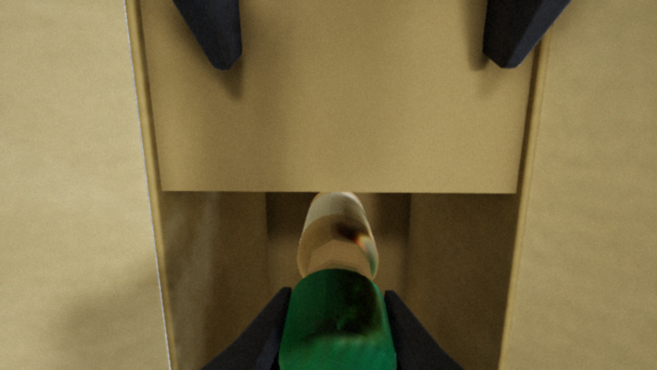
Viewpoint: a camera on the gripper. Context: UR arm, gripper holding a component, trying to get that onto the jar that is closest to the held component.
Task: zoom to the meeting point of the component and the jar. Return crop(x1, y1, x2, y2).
crop(240, 180, 430, 370)
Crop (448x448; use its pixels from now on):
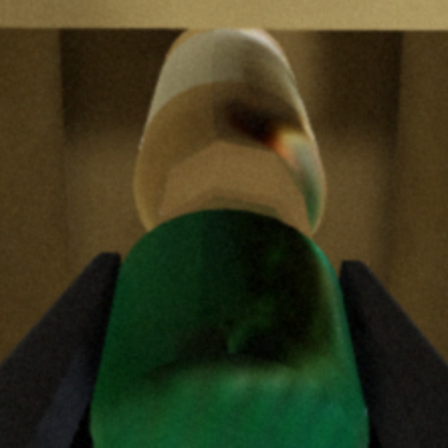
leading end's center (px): (228, 302)
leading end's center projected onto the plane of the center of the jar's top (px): (228, 255)

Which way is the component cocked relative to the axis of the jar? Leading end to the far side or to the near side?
near side

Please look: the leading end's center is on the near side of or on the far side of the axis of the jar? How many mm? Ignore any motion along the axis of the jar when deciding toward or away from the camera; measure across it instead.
1.7 mm to the near side

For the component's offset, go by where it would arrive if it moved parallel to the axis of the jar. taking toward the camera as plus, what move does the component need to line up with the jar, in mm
-1.7 mm
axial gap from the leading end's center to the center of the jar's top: 12.4 mm
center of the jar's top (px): (230, 265)
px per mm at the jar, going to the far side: 5.8
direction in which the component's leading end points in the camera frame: [0.04, -0.35, 0.94]
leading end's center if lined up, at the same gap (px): (230, 313)
